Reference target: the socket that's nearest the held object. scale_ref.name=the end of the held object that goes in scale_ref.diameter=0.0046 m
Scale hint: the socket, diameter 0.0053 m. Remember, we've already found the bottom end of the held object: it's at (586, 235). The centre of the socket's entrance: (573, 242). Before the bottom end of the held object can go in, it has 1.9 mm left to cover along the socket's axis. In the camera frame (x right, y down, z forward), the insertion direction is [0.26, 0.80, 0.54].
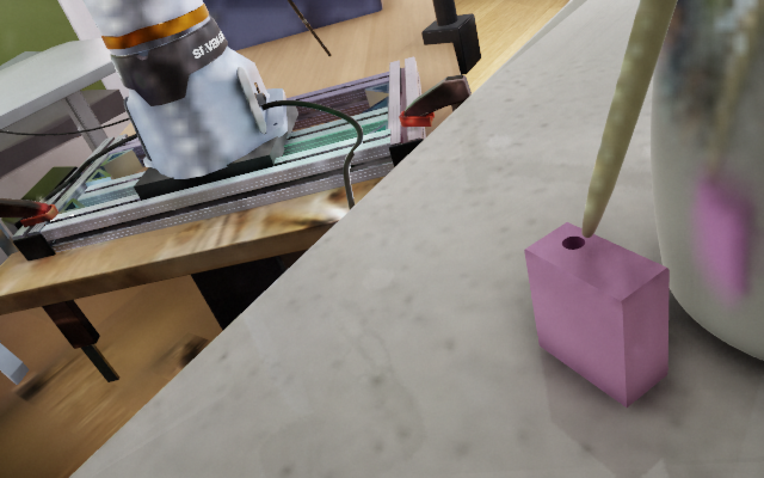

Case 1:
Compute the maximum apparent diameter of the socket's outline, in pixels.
23
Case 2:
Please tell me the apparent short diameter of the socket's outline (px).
13
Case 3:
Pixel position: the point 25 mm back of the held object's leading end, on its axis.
(612, 151)
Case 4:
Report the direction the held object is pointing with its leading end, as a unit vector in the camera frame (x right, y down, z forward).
[0.04, 0.69, 0.72]
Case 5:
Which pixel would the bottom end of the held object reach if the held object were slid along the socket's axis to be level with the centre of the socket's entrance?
(587, 242)
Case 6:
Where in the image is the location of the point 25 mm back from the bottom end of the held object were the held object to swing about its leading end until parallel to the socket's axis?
(578, 142)
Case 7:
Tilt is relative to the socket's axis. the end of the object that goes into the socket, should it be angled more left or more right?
right
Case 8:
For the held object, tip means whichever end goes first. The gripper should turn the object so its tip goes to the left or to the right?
So the tip goes to the right.
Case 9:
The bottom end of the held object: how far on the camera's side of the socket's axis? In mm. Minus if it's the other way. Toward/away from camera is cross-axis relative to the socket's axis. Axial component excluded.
0
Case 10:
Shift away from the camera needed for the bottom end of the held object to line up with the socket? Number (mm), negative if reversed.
0
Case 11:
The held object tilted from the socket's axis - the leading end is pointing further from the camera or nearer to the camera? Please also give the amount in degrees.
9 deg further
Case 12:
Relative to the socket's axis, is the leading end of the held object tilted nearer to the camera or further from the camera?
further
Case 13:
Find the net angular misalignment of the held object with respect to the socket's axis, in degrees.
17
